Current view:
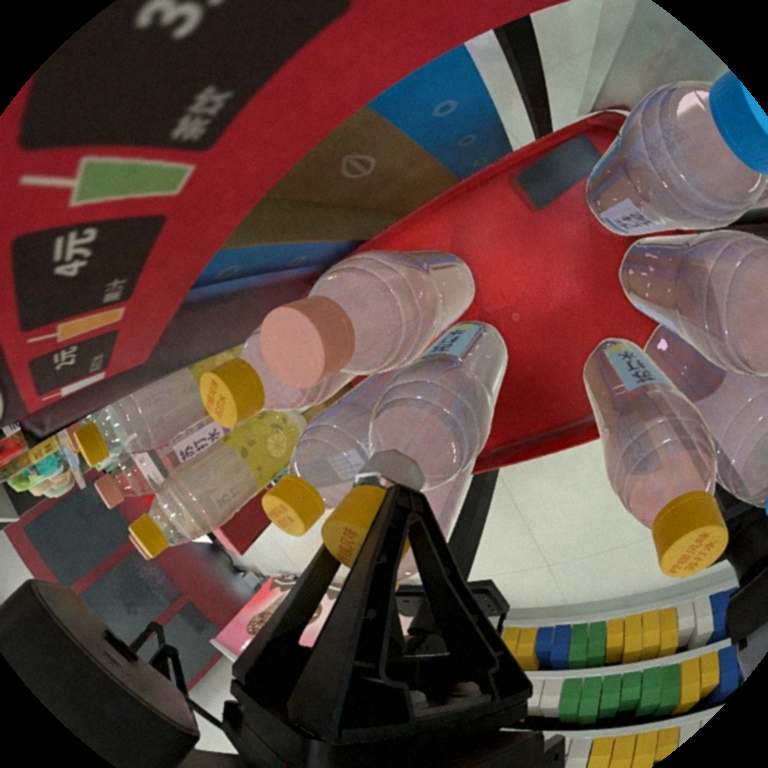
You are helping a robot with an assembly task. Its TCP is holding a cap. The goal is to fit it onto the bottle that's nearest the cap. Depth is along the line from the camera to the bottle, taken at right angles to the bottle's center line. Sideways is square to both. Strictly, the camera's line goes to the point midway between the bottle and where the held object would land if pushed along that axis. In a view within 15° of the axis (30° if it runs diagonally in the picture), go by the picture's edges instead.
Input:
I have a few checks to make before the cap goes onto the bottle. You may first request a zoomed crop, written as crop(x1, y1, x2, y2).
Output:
crop(320, 430, 470, 580)
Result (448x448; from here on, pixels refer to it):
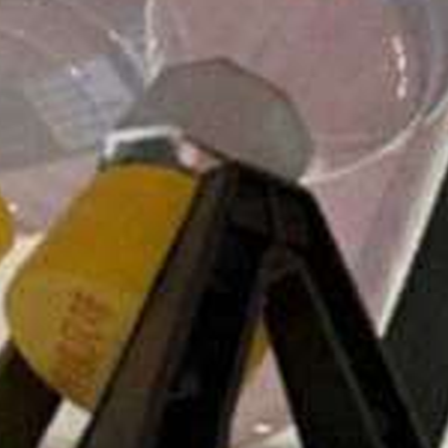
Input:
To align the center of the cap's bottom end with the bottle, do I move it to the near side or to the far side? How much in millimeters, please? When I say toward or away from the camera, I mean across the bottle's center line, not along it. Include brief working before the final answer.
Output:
Leading end at (180, 261), bottle at (180, 202)
Gap along the axis ≈ 5.4 mm
Pushed straight on, it lands at (198, 233)
Its miss has a component of 16.1 px to the far side
Scale that way ≈ 4.77 px/mm
Offset = 16.1 / 4.77 = 3.4 mm
=> Near side, 3.4 mm
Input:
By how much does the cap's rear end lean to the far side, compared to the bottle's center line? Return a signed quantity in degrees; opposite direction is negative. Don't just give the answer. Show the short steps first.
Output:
If it were straight, the cap would be seen about 53° from end-on
It's seen about 53° from end-on
Its rear end leans 53 - 53 = 0°
=> 0
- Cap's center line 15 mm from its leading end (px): (123, 342)
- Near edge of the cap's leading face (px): (227, 194)
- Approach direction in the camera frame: [0.43, -0.38, 0.82]
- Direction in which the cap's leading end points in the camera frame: [0.44, -0.36, 0.82]
